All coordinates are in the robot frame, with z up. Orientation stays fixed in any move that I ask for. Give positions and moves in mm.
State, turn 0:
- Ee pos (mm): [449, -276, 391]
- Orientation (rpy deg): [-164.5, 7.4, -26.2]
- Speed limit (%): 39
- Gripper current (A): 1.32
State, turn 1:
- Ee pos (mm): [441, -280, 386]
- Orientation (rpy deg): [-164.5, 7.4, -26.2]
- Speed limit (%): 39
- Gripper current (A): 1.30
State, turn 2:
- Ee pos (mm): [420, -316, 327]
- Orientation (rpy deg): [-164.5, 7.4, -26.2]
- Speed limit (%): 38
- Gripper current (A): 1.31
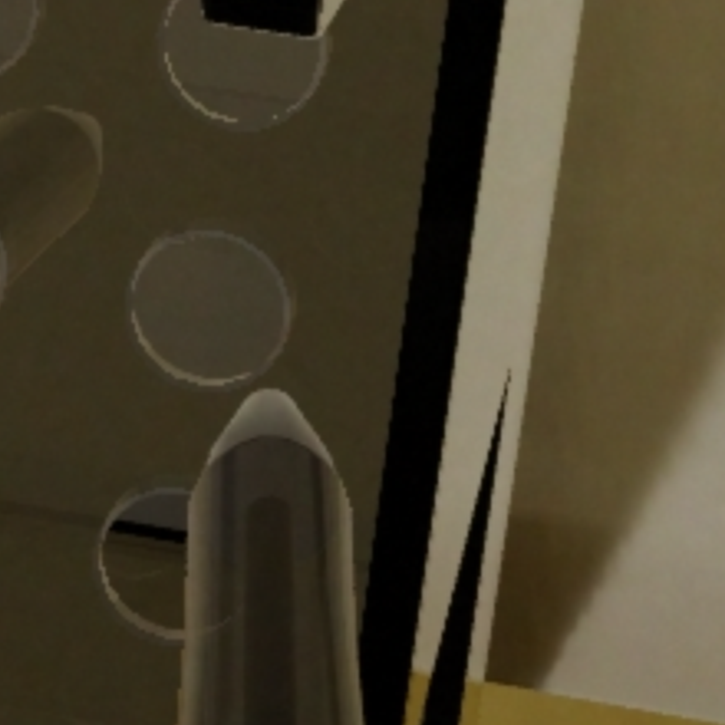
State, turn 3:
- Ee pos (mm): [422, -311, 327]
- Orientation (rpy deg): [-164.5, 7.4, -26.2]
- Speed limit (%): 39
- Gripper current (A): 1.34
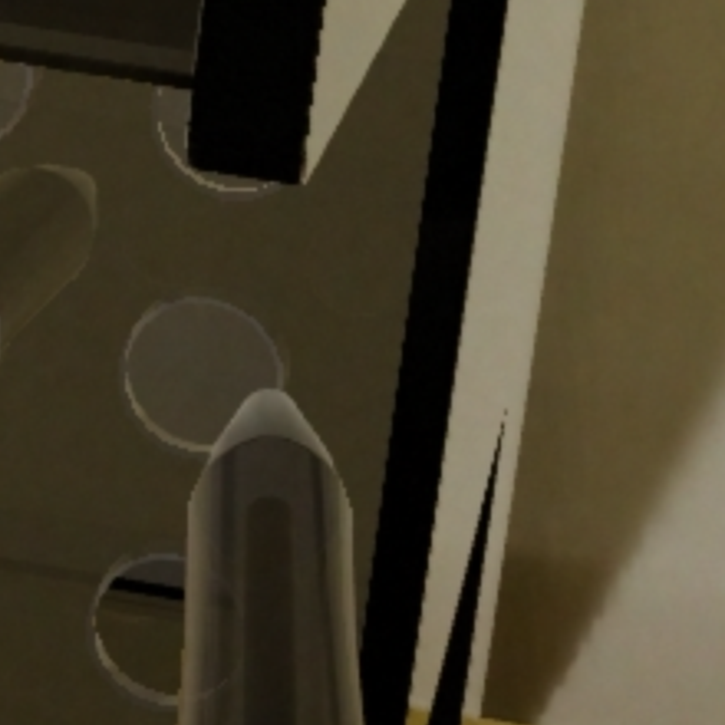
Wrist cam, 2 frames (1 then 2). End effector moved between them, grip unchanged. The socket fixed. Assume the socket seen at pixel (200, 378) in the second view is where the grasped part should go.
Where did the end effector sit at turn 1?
[441, -280, 386]

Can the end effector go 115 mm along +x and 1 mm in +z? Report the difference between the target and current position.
[115, 0, 1]
